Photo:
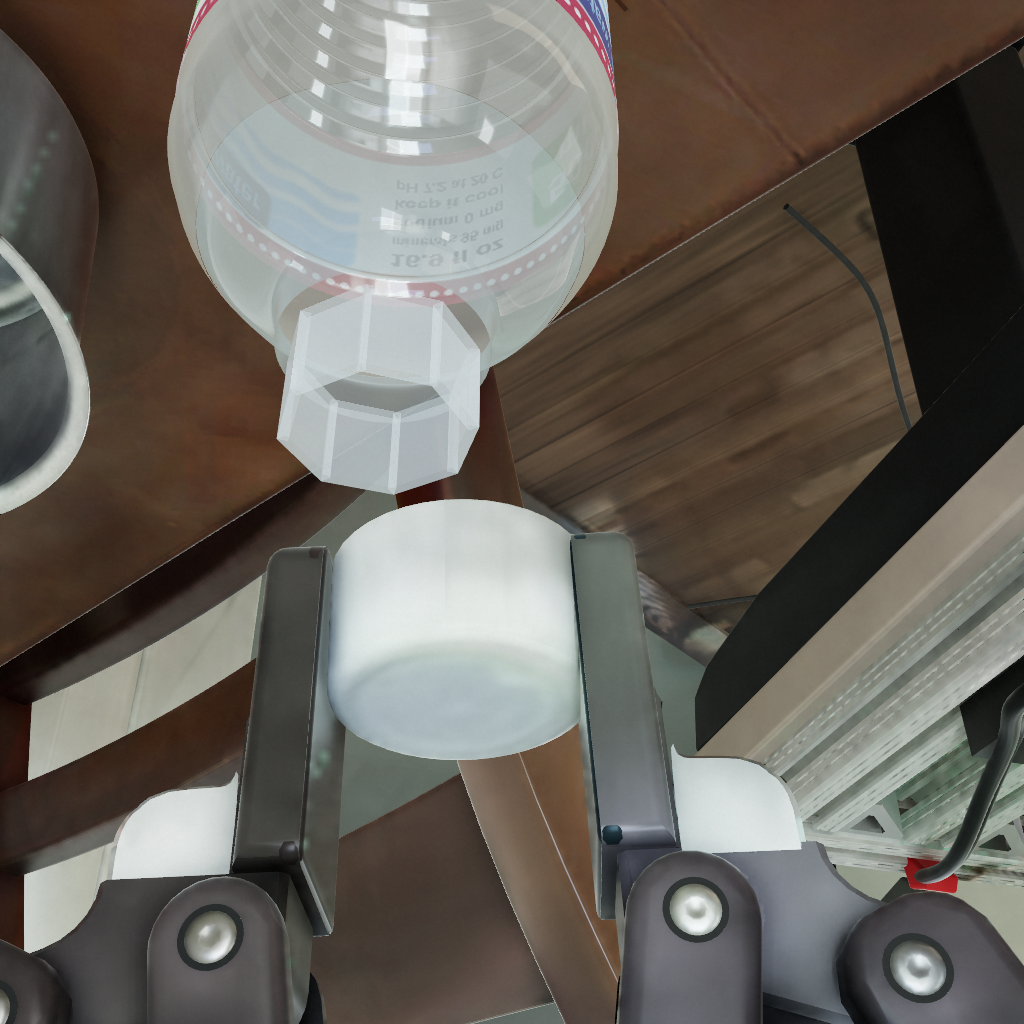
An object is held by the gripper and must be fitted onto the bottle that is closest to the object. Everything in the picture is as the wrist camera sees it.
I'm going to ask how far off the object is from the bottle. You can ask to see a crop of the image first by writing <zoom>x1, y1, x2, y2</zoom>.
<zoom>120, 110, 720, 710</zoom>
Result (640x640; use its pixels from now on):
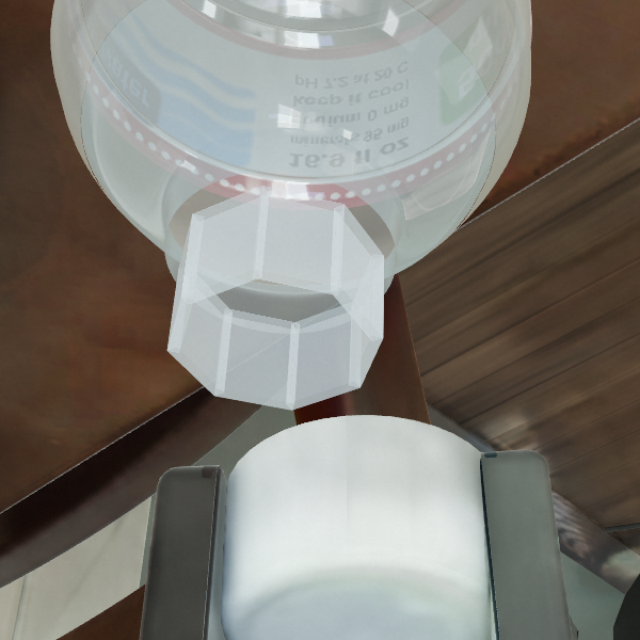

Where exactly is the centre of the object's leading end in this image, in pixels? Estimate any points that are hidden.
(363, 497)

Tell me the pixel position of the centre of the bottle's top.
(273, 344)

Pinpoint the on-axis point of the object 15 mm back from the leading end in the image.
(364, 618)

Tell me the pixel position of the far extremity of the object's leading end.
(356, 569)

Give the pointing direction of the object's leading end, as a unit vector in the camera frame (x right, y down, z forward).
[-0.03, -0.79, 0.61]

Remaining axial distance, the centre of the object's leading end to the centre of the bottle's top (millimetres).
17.4 mm

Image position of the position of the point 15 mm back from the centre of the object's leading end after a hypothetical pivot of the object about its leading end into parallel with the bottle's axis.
(360, 620)

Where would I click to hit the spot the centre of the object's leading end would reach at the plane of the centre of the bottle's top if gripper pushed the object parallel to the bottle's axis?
(366, 373)

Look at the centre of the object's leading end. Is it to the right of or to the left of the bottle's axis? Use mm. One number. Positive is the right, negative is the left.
10.8

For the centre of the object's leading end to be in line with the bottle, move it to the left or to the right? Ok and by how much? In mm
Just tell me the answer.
Left, 10.8 mm

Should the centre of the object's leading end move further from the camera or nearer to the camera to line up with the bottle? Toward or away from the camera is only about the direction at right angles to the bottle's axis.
Nearer
